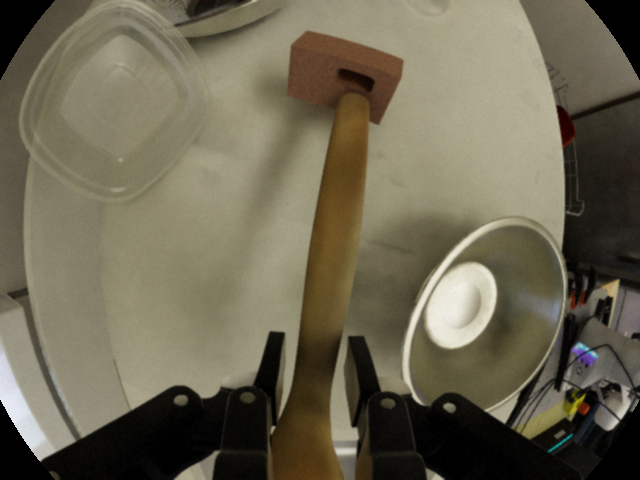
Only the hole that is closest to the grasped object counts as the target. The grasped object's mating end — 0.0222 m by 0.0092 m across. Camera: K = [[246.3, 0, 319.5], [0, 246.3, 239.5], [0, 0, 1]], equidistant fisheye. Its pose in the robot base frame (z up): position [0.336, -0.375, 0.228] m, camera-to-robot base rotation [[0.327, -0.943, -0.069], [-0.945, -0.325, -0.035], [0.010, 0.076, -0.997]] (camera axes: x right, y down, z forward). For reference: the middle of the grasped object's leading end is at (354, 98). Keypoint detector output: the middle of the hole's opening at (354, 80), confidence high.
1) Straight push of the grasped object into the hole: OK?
Not yet. Swing the grasped object's tail end 8.9 degrees to the left and 4.3 degrees toward the viewer, pivoting on its leading end. Roll it 7.6 degrees clockwise, as seen from its tail end. Shift the grasped object 4.6 mm to the left and 12.1 mm toward the viewer. Then push it straight in.
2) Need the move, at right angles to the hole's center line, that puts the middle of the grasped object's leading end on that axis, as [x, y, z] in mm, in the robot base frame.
[5.2, 3.9, 11.2]
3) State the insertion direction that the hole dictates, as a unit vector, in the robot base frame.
[0.91, 0.00, -0.42]
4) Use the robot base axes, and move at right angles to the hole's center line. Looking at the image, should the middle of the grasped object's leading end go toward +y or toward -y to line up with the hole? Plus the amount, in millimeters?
3.9 mm +y
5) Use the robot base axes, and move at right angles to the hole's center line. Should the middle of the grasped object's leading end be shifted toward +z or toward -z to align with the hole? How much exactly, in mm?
11.2 mm +z
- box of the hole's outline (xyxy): [334, 68, 374, 92]
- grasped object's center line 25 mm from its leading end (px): (351, 122)
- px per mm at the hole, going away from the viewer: 1.2
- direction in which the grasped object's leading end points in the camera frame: [0.16, -0.95, 0.27]
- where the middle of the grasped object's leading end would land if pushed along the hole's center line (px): (355, 95)
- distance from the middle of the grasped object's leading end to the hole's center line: 12.9 mm
